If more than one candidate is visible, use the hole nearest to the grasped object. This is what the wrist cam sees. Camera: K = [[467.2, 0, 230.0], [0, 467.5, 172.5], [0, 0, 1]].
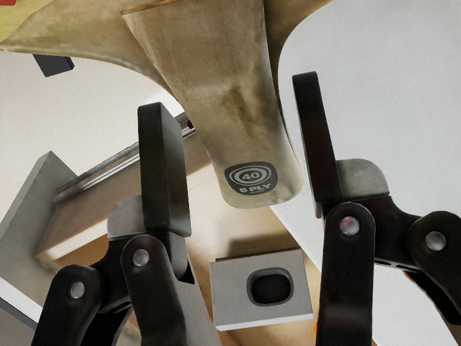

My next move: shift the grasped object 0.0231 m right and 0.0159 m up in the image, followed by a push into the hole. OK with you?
Not yet. That move goes the wrong way. Move the grasped object 0.0231 m left and 0.0159 m up in the image. Then slide it straight in.
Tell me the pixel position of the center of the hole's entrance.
(269, 286)
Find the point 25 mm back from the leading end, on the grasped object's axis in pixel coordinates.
(252, 150)
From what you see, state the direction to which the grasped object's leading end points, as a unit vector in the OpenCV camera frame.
[0.18, 0.39, 0.90]
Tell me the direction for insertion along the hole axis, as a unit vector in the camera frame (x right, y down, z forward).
[0.17, 0.42, 0.89]
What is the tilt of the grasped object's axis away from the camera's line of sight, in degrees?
24
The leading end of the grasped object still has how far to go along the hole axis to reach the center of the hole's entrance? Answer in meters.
Hard to tell from nearly end-on: roughly 0.2650 to 0.3120 m. A side view would help.
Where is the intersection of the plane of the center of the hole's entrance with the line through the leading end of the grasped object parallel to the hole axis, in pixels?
(294, 302)
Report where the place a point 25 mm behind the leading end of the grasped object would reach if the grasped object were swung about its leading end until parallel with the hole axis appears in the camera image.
(253, 148)
